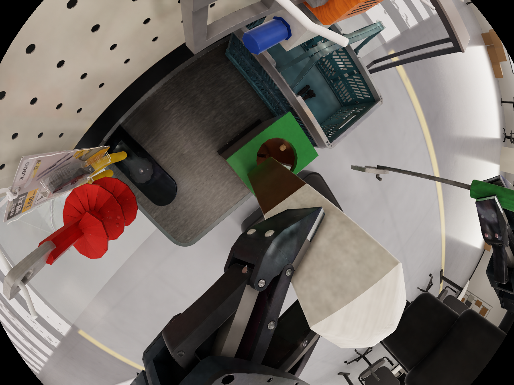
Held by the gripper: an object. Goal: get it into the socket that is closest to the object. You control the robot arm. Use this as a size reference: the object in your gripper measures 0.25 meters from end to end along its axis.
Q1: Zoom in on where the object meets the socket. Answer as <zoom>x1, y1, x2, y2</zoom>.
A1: <zoom>200, 100, 340, 240</zoom>
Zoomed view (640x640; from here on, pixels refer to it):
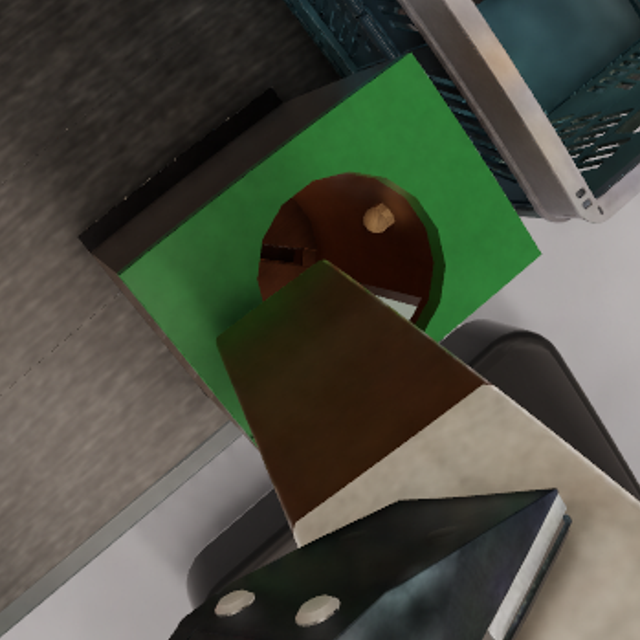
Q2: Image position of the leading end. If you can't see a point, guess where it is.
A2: (304, 346)
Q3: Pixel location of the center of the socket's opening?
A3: (354, 272)
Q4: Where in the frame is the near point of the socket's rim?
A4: (262, 238)
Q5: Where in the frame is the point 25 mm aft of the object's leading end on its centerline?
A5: (321, 368)
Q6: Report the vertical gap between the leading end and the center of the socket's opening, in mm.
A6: 12
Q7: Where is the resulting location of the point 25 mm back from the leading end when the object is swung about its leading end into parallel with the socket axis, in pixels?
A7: (328, 359)
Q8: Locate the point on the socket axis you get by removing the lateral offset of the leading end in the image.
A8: (367, 274)
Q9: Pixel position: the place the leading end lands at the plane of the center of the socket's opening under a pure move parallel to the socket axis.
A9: (294, 341)
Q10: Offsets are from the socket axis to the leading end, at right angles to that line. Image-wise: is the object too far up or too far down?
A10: Too far down
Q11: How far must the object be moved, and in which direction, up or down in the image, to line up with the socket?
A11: 28 mm up
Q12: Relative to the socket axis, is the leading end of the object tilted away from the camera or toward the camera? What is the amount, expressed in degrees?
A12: 3.0° away
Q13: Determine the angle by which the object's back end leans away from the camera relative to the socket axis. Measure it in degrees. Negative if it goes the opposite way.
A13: -3.0
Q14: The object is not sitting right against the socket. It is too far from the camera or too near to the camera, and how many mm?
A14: Too near to the camera, by 12 mm.
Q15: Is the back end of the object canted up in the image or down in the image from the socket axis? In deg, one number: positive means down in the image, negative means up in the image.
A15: 7.3
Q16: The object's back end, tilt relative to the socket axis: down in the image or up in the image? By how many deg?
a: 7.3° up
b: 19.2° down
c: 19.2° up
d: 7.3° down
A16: d
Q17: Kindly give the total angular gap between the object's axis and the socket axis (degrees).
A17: 7.9
